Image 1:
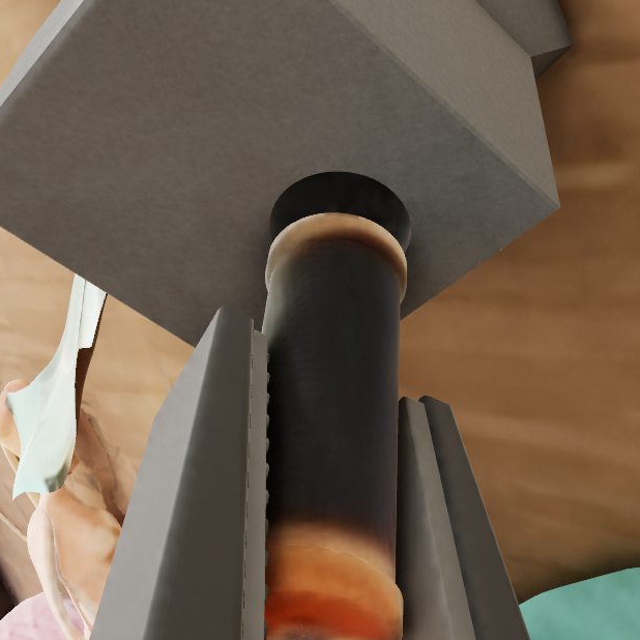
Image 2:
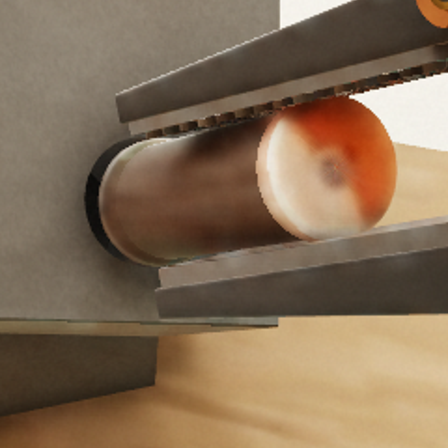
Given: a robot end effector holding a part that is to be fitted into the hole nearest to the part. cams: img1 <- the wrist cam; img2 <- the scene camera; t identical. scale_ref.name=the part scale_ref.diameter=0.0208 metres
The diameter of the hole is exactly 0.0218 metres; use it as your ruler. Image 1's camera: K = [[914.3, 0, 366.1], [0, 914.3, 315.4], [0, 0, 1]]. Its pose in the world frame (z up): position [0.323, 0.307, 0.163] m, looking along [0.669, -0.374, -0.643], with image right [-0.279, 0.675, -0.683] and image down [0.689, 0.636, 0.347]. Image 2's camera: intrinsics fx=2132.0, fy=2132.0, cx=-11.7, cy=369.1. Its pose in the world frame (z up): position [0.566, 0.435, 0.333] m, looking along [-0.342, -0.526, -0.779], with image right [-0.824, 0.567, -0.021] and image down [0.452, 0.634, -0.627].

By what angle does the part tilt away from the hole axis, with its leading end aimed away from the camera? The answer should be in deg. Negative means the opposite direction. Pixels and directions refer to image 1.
-0.8
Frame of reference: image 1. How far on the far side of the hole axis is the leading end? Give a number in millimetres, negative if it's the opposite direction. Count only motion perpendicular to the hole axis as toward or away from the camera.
1.5
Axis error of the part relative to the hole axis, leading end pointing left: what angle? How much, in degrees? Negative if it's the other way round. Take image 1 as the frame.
-0.3
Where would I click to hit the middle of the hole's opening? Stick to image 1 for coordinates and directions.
(340, 230)
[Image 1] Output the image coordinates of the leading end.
(337, 265)
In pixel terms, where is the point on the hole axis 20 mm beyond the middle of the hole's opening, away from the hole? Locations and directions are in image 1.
(332, 320)
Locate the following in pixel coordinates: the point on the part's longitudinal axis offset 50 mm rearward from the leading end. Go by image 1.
(309, 562)
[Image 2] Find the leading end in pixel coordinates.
(154, 203)
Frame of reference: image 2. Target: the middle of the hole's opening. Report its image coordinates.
(143, 201)
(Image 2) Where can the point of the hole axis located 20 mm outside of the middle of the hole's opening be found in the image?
(198, 190)
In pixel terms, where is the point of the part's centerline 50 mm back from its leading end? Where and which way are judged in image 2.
(305, 173)
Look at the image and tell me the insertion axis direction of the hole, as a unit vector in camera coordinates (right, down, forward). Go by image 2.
[-0.37, 0.02, 0.93]
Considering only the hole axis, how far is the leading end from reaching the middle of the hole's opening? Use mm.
6.5 mm
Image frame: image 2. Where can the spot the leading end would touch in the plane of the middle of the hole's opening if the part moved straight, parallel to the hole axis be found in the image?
(137, 207)
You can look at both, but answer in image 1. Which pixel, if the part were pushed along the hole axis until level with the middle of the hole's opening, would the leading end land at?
(339, 238)
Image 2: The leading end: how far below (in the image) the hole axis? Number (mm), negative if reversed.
0.7
